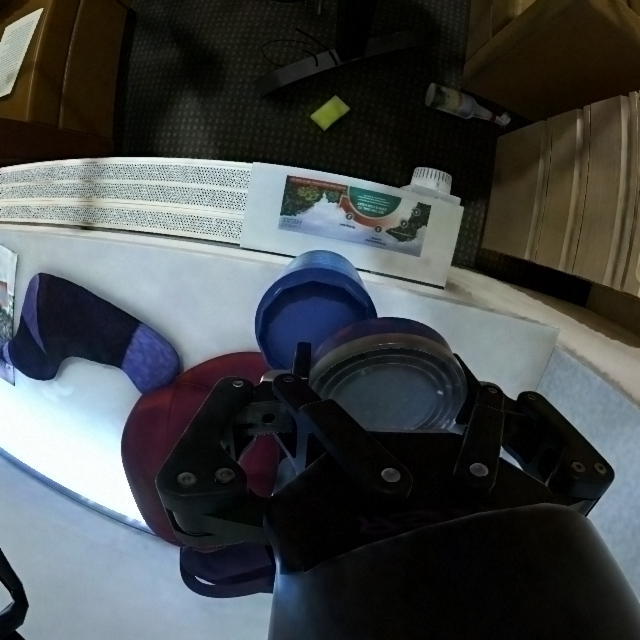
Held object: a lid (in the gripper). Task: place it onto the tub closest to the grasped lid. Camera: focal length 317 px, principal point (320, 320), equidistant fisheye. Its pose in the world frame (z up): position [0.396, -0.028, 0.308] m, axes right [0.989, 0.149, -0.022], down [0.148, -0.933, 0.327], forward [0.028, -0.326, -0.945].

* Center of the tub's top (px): (314, 337)
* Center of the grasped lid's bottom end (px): (381, 381)
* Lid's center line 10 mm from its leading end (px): (384, 396)
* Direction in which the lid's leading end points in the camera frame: [0.05, -0.53, 0.85]
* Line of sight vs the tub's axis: 22°
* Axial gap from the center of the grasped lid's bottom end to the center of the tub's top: 28.4 mm
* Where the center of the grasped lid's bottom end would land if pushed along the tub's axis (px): (374, 356)

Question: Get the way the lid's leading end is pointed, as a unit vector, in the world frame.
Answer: [-0.01, 0.23, -0.97]

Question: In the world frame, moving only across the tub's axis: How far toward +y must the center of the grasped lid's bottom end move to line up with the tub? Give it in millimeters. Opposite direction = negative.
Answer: 6.1

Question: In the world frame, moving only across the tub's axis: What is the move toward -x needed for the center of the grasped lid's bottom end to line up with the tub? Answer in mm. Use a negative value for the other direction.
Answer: 34.7

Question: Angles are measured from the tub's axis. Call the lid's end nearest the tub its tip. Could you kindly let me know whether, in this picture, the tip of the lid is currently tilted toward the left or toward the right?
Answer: The tip is tilted toward the right.

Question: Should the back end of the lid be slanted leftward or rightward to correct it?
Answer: It should be slanted rightward.

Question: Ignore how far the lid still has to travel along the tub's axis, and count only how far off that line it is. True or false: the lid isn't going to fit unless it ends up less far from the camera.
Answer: True

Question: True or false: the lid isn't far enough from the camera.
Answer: False

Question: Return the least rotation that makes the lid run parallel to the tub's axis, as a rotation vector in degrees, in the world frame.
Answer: [-13, -1, 0]

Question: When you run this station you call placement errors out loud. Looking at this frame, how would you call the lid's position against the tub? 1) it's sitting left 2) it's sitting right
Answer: 2

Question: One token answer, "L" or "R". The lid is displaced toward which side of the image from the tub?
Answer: R

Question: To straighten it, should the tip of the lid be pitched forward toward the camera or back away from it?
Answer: The tip should be pitched back away from the camera.

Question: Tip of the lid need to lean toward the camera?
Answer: No
